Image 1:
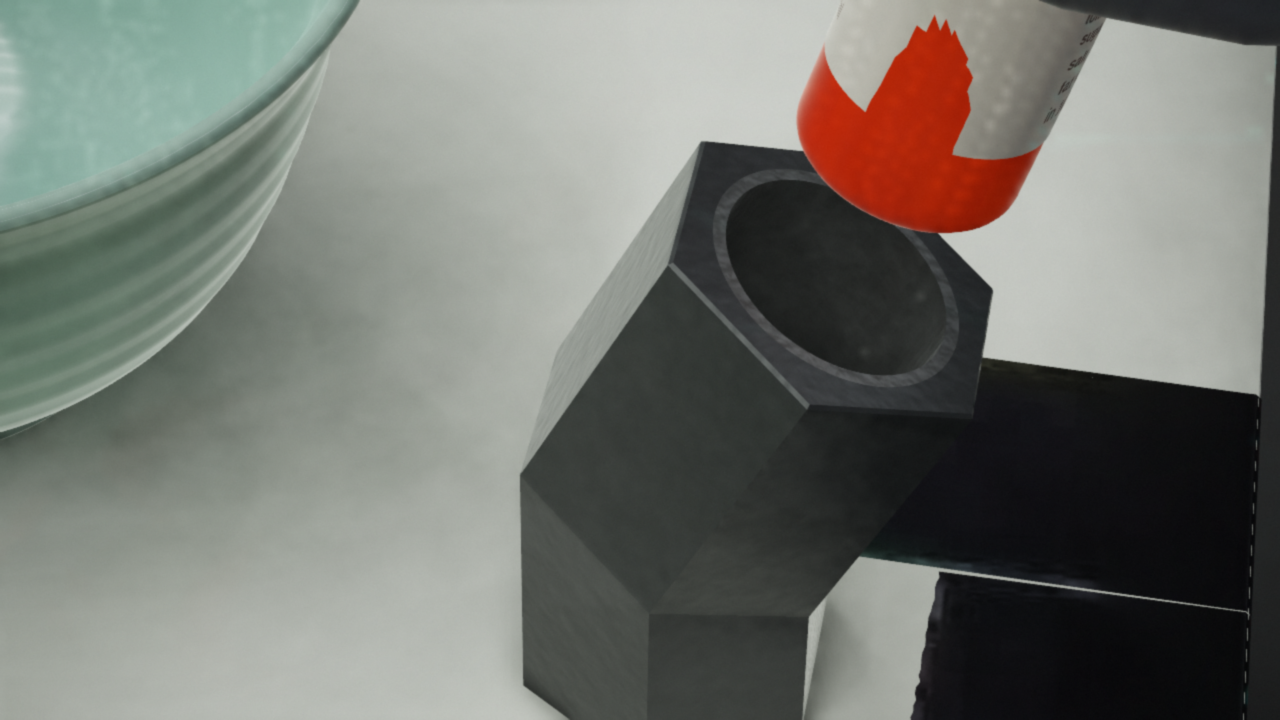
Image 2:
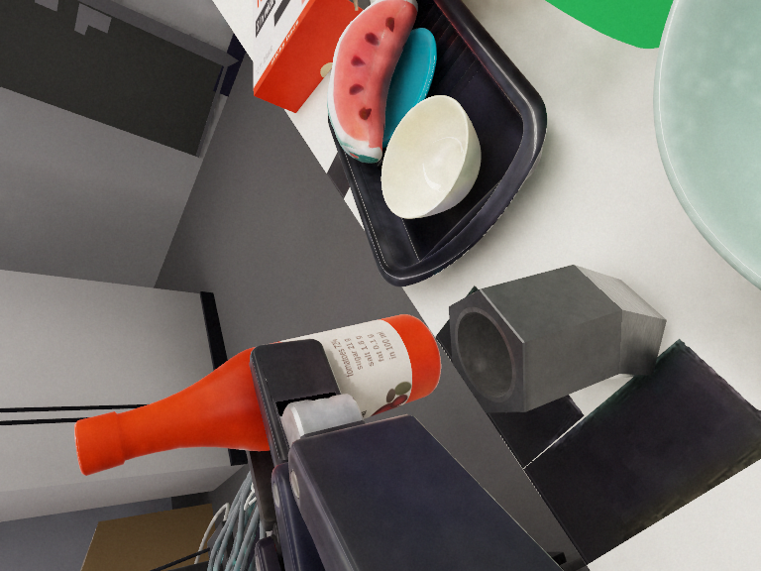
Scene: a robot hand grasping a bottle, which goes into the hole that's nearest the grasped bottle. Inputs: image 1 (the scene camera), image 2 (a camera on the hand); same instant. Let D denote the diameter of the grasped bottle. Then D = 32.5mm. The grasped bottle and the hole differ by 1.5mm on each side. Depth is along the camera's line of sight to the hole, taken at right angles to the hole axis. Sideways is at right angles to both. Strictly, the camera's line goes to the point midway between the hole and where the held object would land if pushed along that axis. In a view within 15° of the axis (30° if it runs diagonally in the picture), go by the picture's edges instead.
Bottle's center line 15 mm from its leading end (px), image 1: [938, 80]
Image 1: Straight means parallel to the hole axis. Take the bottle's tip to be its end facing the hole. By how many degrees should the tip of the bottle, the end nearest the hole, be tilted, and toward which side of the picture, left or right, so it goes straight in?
10° to the left
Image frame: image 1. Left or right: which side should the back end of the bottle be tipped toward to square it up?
Right
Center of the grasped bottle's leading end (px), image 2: [418, 353]
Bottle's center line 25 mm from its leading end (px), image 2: [362, 369]
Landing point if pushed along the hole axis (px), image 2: [476, 335]
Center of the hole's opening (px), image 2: [482, 354]
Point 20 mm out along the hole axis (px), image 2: [440, 368]
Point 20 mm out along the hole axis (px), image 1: [906, 184]
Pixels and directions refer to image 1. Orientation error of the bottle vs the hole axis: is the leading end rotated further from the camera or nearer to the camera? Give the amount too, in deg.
Nearer, 2°
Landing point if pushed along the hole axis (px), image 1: [804, 293]
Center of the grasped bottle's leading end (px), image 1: [899, 166]
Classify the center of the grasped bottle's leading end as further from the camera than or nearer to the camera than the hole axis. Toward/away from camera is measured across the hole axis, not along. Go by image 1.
Nearer
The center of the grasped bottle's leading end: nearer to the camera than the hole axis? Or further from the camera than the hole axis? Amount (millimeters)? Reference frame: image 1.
Nearer, 7.7 mm
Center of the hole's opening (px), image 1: [837, 275]
